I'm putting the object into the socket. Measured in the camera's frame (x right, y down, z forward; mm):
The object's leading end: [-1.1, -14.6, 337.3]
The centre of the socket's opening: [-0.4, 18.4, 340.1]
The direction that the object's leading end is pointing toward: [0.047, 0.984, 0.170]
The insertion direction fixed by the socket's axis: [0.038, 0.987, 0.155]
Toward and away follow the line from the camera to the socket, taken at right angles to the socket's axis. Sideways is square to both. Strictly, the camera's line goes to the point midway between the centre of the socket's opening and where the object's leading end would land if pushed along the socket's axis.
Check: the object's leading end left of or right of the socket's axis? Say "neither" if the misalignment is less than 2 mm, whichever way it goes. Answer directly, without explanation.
neither
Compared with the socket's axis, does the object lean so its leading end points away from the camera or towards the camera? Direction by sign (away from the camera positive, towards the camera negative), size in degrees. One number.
1
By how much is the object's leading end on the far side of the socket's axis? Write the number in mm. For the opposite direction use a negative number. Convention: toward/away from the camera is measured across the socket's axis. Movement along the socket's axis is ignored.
2
